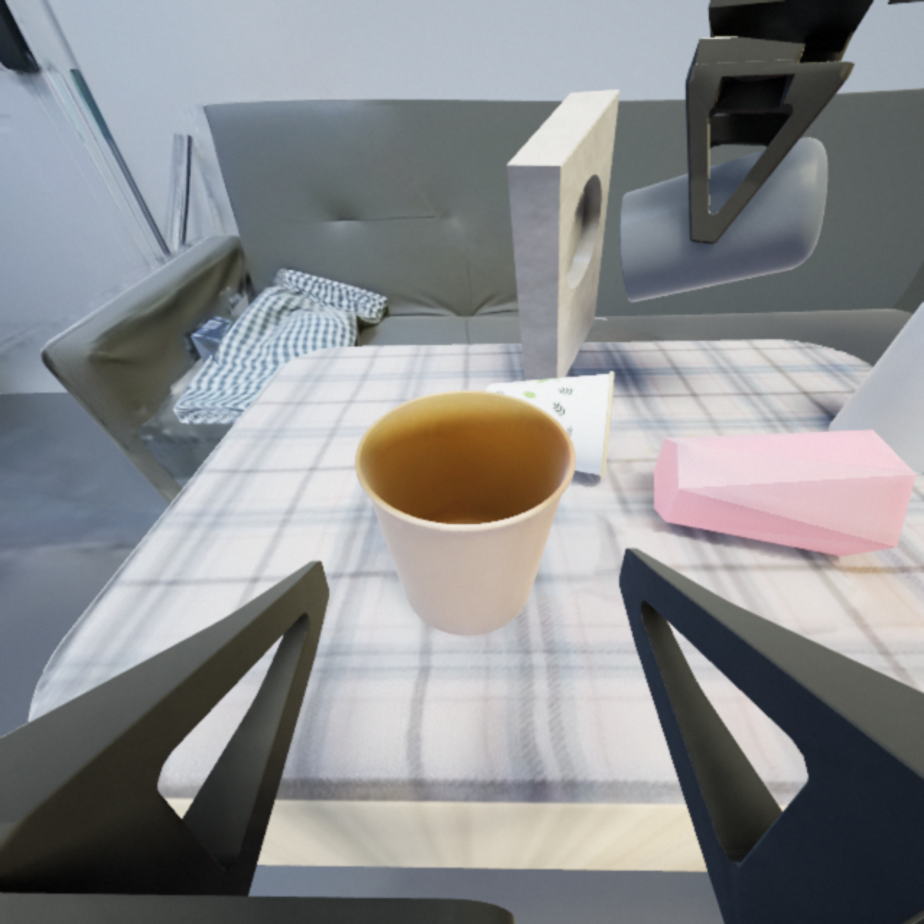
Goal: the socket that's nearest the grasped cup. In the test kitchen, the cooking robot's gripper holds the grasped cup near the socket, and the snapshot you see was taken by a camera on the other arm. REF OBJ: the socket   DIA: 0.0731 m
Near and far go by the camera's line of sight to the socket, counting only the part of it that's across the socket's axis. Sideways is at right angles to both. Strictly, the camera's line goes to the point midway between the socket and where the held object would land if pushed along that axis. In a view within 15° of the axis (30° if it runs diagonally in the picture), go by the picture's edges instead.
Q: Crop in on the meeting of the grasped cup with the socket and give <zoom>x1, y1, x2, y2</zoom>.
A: <zoom>510, 50, 900, 440</zoom>
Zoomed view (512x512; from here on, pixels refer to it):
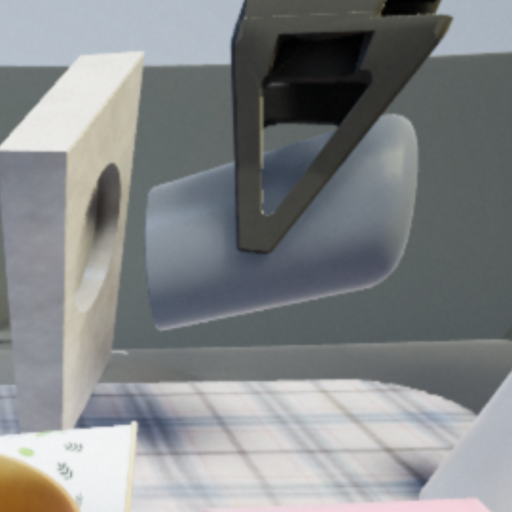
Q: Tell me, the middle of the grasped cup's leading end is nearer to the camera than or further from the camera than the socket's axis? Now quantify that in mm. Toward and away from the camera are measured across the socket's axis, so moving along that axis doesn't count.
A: Unclear from this view: probably between 4.0 mm nearer and 13.0 mm further. I'd look again from closer, or from another side.
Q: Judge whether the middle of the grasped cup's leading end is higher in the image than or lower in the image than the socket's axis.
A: Lower
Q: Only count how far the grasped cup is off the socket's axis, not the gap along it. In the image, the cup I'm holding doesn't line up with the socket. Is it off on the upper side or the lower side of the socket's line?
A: lower
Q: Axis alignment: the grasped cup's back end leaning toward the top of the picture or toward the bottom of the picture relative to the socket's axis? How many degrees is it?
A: Up, 19°
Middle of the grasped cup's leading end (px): (157, 262)
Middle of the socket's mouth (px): (98, 242)
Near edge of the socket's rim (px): (79, 240)
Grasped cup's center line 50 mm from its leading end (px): (262, 235)
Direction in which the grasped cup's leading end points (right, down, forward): [-0.84, -0.02, 0.54]
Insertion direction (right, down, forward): [-0.86, -0.32, 0.40]
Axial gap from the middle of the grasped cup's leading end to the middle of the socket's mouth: 33.1 mm
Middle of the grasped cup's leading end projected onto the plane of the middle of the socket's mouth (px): (99, 257)
